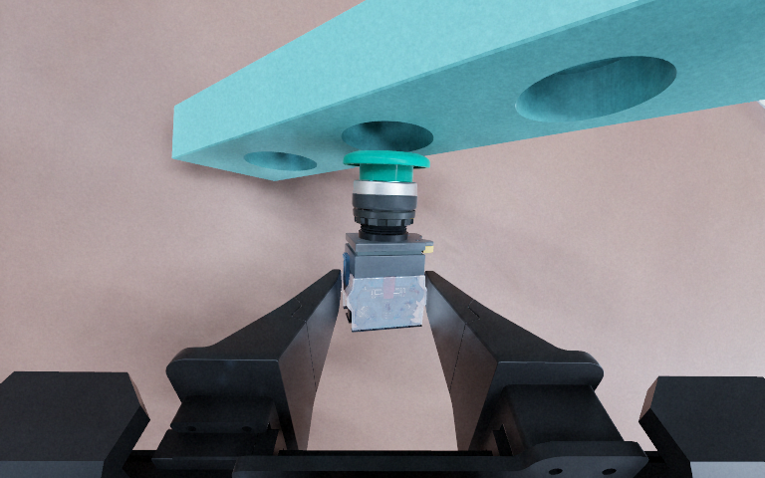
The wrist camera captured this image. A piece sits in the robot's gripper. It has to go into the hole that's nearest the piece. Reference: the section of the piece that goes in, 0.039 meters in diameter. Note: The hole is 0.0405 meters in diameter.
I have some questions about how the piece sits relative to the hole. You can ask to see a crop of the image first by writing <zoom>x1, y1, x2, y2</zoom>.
<zoom>130, 70, 470, 410</zoom>
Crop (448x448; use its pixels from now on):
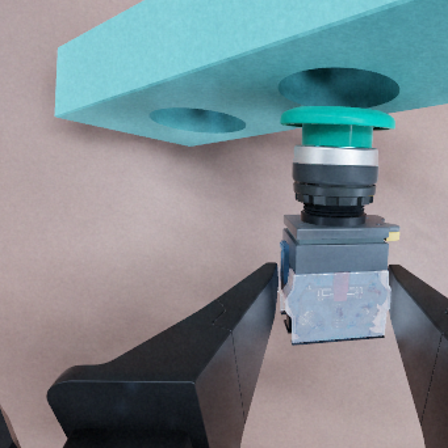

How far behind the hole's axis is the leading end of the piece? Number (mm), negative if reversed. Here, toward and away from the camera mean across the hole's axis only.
1.7

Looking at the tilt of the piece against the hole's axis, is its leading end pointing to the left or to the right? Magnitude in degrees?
right, 1°

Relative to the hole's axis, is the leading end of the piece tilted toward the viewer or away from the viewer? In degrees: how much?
toward, 12°
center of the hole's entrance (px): (338, 91)
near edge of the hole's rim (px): (339, 67)
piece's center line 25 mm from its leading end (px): (335, 181)
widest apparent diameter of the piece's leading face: 98 px
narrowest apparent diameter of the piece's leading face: 9 px
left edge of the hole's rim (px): (278, 90)
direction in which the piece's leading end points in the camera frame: [0.04, -0.98, -0.17]
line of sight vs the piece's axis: 85°
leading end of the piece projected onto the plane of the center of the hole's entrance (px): (338, 93)
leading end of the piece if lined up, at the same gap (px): (338, 106)
